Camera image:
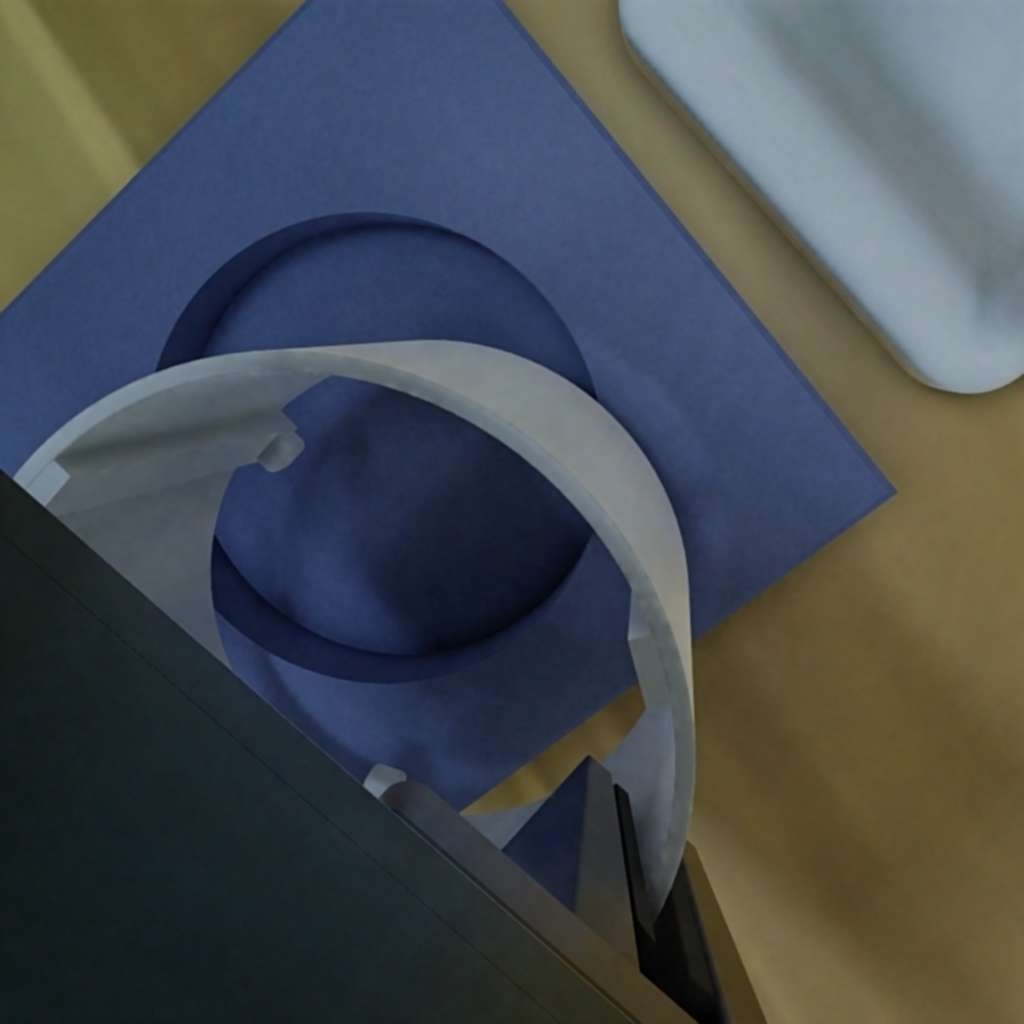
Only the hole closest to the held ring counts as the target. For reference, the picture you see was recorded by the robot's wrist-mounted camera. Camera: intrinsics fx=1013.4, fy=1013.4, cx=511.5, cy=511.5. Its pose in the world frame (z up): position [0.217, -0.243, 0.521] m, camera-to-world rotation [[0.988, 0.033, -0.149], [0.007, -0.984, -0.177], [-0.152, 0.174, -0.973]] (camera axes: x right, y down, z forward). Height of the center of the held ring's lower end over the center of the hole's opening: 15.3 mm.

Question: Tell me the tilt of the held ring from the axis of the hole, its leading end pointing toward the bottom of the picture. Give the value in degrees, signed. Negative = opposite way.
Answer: 0
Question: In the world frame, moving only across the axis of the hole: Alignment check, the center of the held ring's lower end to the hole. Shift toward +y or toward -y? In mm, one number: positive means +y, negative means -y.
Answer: 20.3
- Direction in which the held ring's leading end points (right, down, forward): [0.16, -0.18, 0.97]
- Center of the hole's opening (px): (367, 457)
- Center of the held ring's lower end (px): (434, 593)
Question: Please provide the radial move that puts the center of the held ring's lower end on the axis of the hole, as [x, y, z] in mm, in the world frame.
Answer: [-15.7, 20.3, 0.0]
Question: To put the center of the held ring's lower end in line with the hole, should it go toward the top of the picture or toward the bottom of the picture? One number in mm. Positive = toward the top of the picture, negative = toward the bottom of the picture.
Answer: 20.4
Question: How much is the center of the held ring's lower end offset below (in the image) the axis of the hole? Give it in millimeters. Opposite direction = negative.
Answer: 20.4
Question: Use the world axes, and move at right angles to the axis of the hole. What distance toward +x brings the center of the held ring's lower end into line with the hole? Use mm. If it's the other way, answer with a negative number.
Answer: -15.7
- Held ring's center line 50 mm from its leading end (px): (335, 704)
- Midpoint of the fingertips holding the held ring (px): (582, 870)
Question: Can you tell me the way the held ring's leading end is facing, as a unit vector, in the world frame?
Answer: [0.01, 0.01, -1.00]
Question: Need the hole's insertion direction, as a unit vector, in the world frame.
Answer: [0.00, 0.00, -1.00]
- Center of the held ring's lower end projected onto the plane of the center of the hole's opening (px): (454, 572)
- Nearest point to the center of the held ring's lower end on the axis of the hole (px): (340, 468)
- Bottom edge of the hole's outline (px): (373, 683)
